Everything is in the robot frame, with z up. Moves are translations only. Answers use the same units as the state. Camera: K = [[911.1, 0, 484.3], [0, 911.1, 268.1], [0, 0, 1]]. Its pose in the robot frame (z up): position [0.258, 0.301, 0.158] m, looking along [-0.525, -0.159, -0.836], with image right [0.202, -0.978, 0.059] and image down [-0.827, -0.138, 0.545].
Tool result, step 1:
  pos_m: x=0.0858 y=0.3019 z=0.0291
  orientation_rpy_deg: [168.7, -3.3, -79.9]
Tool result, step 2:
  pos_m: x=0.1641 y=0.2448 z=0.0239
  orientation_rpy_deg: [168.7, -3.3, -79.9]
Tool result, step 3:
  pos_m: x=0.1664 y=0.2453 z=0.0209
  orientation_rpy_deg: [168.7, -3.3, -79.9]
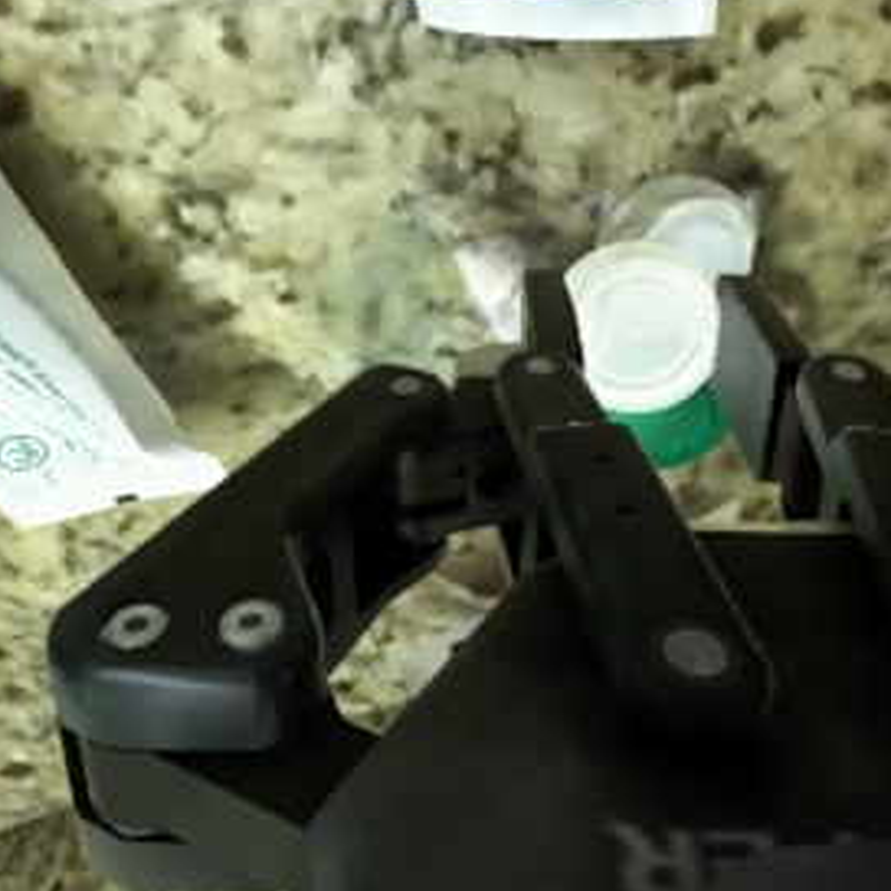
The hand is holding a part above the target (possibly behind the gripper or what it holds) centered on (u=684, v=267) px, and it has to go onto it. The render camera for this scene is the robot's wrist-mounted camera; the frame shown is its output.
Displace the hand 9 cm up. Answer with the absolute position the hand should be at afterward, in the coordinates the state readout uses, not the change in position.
x=0.1664 y=0.2453 z=0.1109

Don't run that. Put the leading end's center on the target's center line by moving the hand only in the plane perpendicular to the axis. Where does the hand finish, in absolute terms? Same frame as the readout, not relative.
x=0.1734 y=0.2345 z=0.0209
